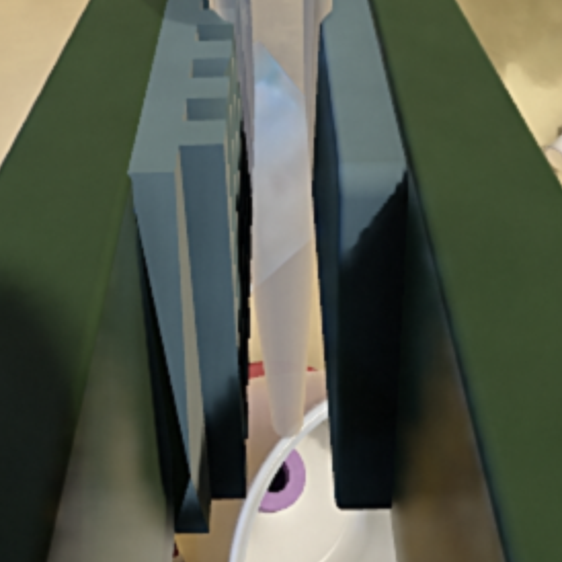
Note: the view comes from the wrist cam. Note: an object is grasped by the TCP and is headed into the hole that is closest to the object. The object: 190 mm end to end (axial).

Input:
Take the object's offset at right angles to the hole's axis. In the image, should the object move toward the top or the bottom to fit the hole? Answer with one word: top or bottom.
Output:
bottom
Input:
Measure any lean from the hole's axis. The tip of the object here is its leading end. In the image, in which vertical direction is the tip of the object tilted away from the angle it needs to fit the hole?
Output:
Down
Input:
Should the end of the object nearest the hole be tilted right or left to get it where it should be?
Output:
left
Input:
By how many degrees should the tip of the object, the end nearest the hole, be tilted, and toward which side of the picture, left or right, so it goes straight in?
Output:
4° to the left
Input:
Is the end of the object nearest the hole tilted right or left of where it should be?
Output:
right
